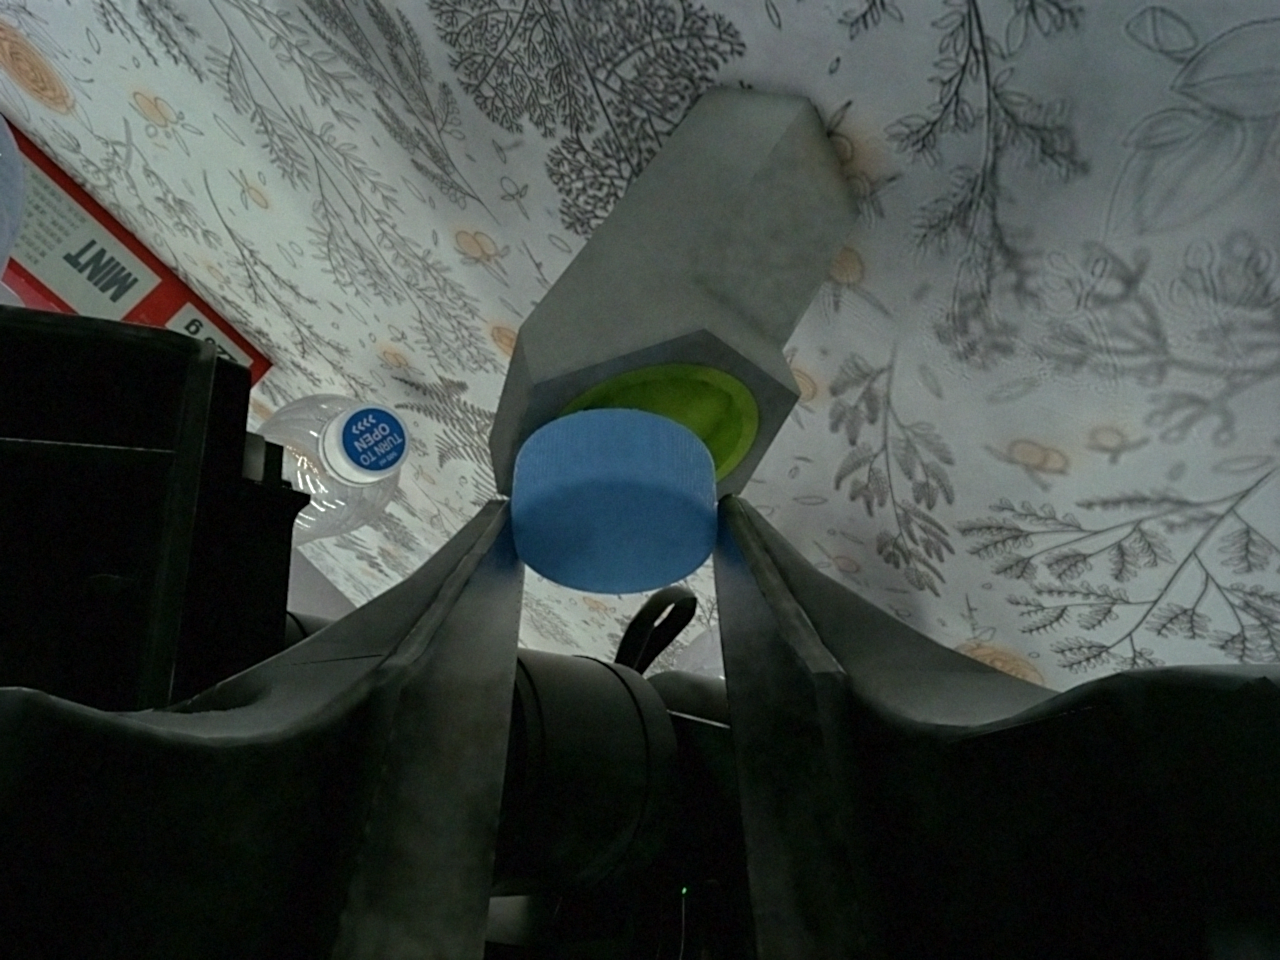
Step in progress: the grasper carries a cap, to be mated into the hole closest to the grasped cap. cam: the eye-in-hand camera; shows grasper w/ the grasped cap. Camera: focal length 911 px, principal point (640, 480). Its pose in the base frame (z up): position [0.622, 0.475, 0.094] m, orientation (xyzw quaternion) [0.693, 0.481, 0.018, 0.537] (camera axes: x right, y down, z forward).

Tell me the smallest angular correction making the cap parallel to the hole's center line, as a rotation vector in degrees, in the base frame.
[-10, 8, -2]
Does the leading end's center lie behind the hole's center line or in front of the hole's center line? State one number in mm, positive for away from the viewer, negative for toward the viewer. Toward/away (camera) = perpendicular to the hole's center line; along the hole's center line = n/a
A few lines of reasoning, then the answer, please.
Leading end at (614, 473), hole at (649, 446)
Gap along the axis ≈ 11.5 mm
Pushed straight in, it lands at (600, 421)
Its miss has a component of 37.4 px toward the viewer
Scale that way ≈ 3.57 px/mm
Offset = 37.4 / 3.57 = 10.5 mm
Final answer: -10.5
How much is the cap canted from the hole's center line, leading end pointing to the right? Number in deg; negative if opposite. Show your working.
Leading end at (614, 473)
10 mm back along its center line: (614, 523)
If it were straight, that would be at (628, 523)
The difference has a component of 14.2 px to the left
At about 6.36 px/mm, that's 14.2 / 6.36 = 2.2 mm
Its rear end leans asin(2.2 / 10) = 13° that way, so its leading end points to the right
Final answer: 13
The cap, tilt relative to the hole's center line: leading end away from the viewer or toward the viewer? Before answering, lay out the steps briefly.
Leading end at (614, 473)
10 mm back along its center line: (614, 523)
If it were straight, that would be at (628, 523)
The difference has a component of 2.0 px toward the viewer
At about 3.52 px/mm, that's 2.0 / 3.52 = 0.6 mm
Its rear end leans asin(0.6 / 10) = 3° that way, so its leading end points away from the viewer
Final answer: Away
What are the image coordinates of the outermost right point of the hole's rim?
(742, 418)
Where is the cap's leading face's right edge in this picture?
(713, 462)
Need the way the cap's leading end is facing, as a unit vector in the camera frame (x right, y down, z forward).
[0.00, -0.79, 0.62]
